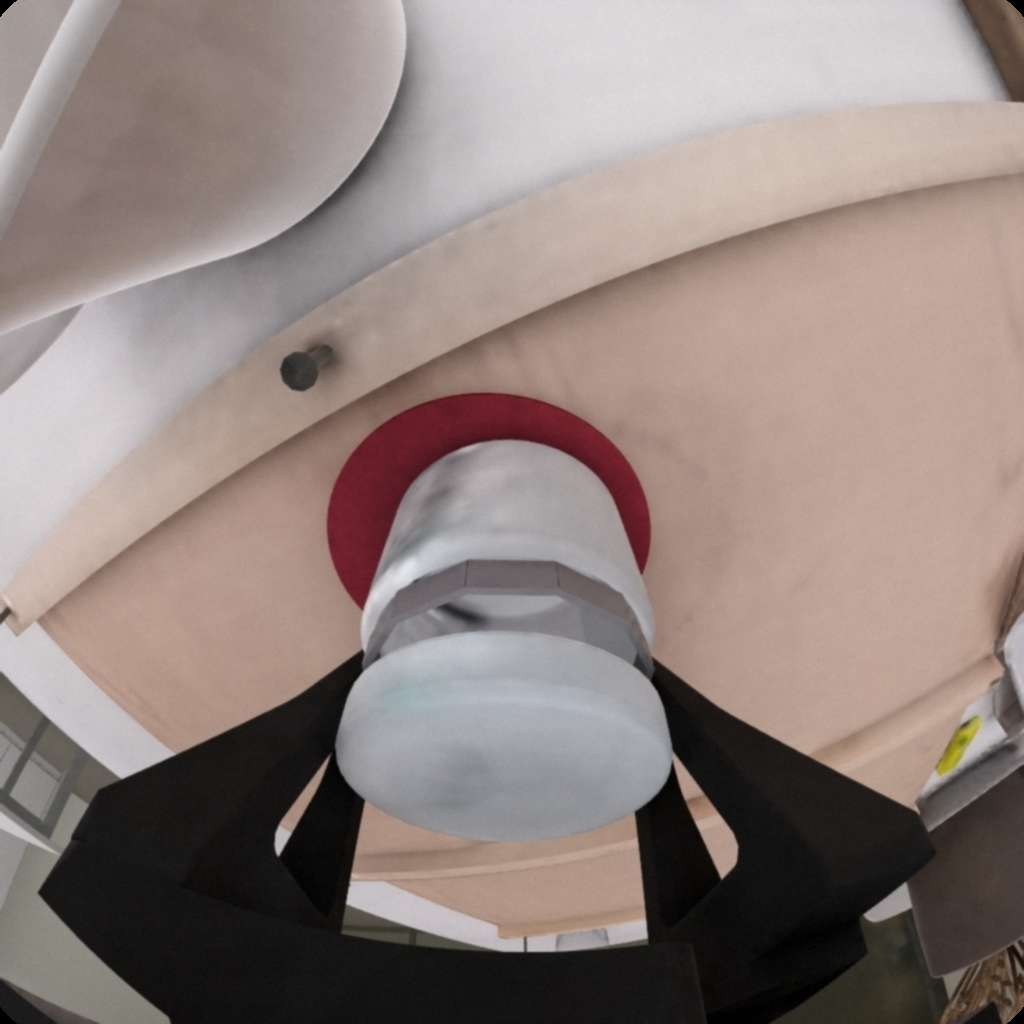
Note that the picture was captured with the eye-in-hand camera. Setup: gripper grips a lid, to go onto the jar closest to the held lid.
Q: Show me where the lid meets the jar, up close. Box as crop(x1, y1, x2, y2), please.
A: crop(250, 310, 840, 900)
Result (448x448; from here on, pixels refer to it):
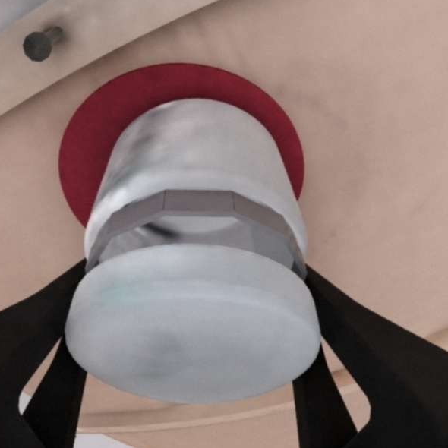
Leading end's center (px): [193, 326]
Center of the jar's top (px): [196, 292]
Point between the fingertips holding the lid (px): [193, 274]
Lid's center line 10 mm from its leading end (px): [192, 360]
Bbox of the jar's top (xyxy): [85, 210, 306, 345]
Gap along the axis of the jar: 5 mm
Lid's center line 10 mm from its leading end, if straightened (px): [193, 360]
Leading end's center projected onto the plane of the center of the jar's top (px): [193, 310]

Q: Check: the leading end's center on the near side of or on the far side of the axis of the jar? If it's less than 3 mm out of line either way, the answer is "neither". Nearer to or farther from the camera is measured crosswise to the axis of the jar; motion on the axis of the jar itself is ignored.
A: Far side

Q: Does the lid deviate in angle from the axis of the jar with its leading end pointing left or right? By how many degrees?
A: Right, 1°
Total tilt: 1°
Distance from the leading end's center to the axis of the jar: 8 mm
